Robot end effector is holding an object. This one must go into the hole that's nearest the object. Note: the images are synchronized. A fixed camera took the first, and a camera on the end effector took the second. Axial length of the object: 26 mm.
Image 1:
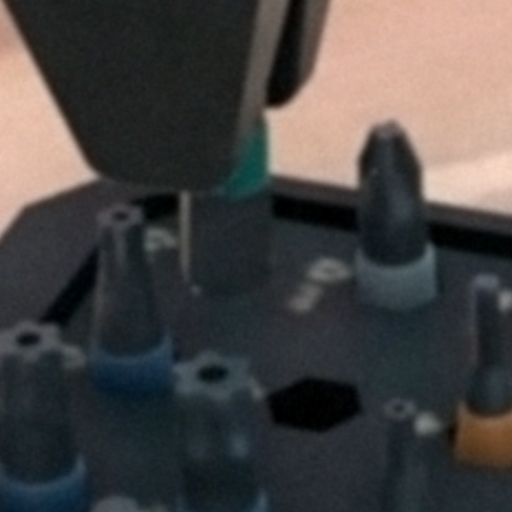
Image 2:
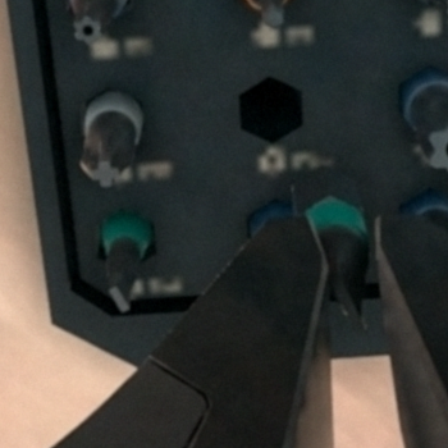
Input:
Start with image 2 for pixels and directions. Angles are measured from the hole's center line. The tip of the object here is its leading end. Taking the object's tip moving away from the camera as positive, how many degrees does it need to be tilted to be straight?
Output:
-4°
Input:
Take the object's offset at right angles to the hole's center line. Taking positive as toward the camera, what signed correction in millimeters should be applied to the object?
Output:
+5.4 mm
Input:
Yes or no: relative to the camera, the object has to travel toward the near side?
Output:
Yes
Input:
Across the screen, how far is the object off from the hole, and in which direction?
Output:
3.5 mm to the right
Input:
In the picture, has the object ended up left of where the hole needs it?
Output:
No
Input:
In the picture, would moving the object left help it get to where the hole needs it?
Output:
Yes
